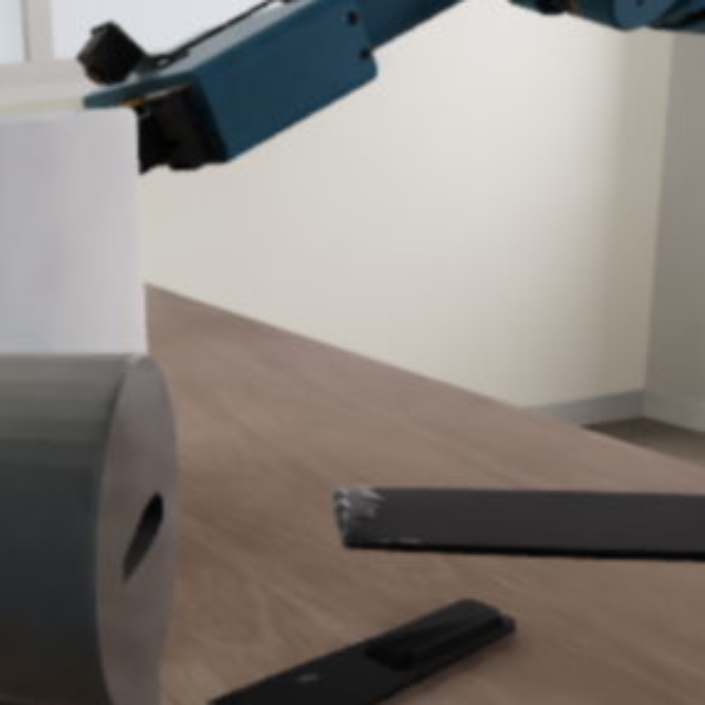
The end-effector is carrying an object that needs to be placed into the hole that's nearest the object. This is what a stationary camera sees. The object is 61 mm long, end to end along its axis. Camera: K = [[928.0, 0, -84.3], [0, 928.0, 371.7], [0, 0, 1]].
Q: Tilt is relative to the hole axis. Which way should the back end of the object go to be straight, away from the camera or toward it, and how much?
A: Away from the camera, 2 degrees.
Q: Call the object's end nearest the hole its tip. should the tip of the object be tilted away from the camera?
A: no
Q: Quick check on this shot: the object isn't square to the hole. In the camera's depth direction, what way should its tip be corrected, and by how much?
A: Toward the camera, 2°
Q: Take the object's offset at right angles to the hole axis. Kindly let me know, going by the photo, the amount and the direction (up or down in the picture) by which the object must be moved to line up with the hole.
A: Down, 3.5 mm
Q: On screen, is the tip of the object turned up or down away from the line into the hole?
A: down
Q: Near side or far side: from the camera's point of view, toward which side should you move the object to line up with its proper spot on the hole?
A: Near side
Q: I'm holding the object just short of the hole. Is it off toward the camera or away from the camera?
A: It's off away from the camera.
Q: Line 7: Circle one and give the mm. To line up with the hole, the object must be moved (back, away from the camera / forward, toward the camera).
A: Forward, toward the camera, 5.9 mm
